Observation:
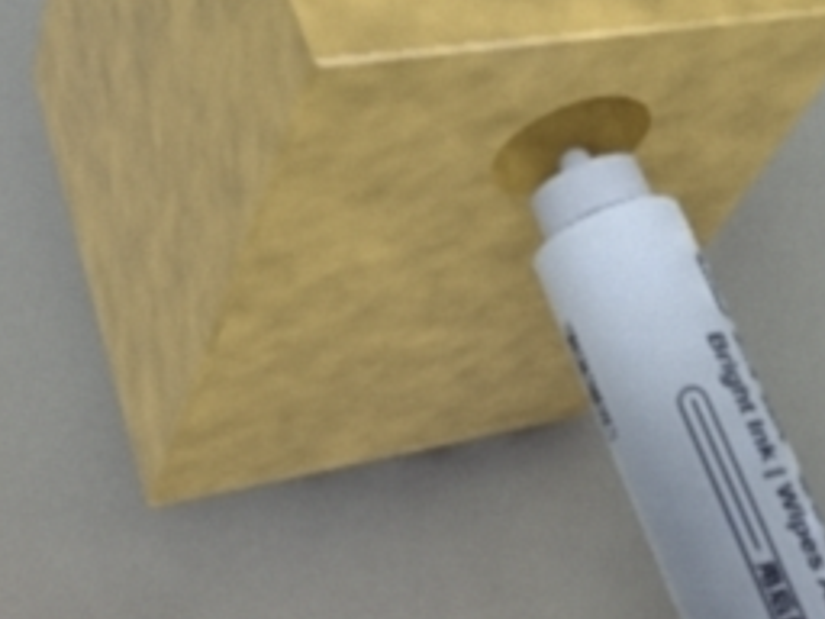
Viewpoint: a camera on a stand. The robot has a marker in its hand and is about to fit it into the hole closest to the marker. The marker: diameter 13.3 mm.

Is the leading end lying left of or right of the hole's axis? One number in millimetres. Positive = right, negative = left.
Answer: -0.3

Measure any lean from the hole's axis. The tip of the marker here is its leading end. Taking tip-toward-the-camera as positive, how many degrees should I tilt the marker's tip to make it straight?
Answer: -7 degrees

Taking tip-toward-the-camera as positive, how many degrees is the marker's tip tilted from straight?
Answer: 7 degrees

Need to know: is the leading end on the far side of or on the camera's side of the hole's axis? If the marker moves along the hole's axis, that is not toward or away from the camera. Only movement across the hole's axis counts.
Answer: Camera's side

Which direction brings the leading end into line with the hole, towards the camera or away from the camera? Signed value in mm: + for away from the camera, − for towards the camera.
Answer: 4.2

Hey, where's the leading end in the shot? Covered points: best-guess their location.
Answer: x=569, y=150

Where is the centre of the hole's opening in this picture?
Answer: x=571, y=147

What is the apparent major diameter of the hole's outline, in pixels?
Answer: 171

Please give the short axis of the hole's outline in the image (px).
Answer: 78

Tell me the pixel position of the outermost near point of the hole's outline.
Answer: x=554, y=109

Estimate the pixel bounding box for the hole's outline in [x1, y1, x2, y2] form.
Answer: [490, 96, 650, 195]

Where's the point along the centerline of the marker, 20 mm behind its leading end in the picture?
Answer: x=660, y=359

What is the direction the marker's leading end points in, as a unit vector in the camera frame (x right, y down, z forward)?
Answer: [-0.37, -0.85, 0.37]

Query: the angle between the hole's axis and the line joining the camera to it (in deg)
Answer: 63

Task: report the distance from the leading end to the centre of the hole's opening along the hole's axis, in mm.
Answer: 2.4

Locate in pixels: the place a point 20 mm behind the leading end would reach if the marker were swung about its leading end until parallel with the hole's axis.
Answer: x=657, y=351

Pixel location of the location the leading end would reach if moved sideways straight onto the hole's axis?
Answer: x=581, y=169
